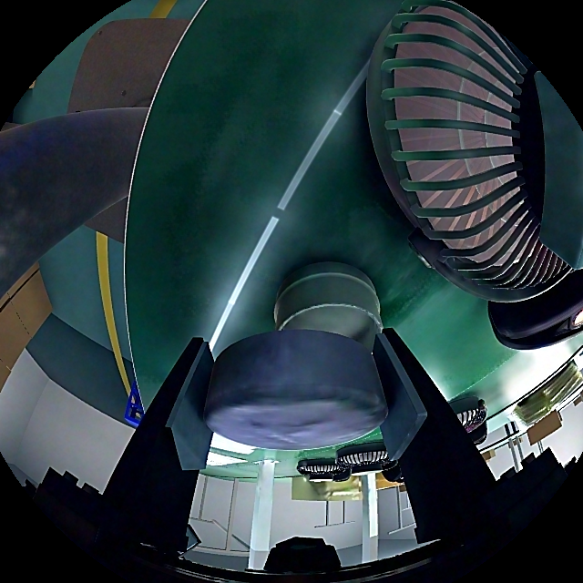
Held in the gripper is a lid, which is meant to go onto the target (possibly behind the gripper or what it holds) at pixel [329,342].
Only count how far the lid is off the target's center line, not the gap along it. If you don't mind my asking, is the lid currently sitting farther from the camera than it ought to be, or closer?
closer

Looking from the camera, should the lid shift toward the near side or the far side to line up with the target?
Far side

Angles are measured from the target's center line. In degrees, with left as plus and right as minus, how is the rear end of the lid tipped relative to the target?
-4°

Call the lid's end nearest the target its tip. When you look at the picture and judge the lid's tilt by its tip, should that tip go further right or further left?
The tip should go further right.

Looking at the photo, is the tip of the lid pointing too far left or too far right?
It's pointing too far left.

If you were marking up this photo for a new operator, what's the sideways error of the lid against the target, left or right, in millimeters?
Left, 15.6 mm
